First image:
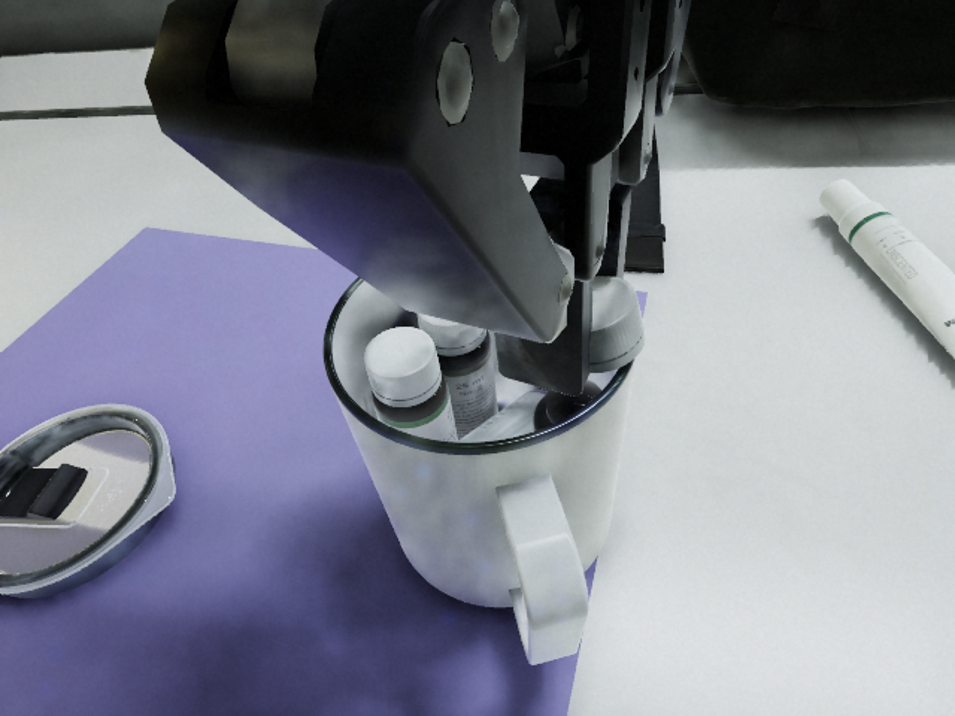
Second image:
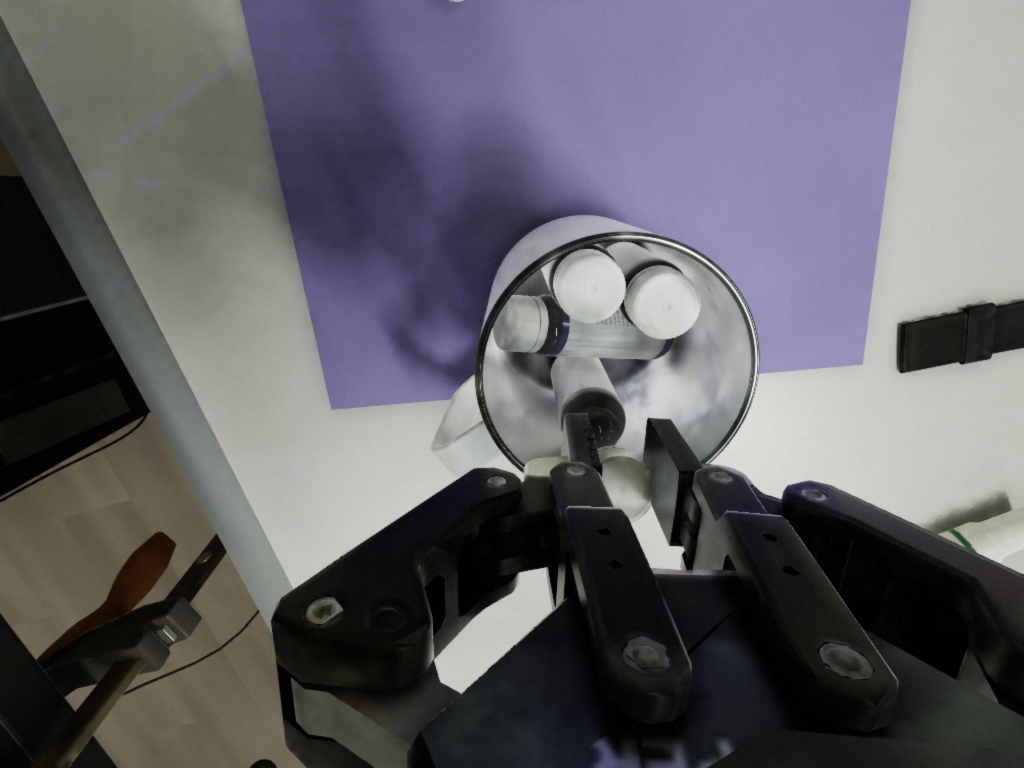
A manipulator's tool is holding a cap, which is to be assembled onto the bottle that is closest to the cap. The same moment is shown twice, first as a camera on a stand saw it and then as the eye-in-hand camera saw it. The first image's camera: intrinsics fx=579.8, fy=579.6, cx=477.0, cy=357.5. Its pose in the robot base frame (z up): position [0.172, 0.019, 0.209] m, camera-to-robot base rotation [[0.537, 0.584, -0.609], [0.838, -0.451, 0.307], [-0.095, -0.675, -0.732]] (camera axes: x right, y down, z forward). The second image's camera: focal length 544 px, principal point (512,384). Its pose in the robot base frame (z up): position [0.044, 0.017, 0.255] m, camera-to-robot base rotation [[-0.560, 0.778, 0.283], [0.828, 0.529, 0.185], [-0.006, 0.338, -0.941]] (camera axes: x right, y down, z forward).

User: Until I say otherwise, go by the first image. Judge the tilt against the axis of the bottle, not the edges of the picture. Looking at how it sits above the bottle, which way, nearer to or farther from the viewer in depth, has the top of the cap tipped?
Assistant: Away from the viewer
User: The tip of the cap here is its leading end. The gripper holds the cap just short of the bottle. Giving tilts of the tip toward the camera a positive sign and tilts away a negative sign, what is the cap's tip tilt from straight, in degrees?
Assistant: +3°
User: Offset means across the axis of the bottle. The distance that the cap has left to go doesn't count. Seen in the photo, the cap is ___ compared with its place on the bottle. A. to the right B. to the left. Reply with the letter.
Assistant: A
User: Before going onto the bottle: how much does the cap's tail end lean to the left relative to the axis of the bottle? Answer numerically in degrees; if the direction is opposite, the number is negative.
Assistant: +15
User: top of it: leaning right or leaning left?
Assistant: left
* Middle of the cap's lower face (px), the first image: (601,343)
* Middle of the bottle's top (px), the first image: (575,398)
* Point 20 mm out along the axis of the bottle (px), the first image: (577,349)
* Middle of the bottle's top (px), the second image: (597,433)
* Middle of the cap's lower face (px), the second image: (612,479)
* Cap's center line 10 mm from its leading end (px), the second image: (617,487)
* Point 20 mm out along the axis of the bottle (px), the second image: (605,459)
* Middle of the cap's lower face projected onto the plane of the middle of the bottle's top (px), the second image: (601,447)
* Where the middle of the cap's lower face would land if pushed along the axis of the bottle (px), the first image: (596,398)
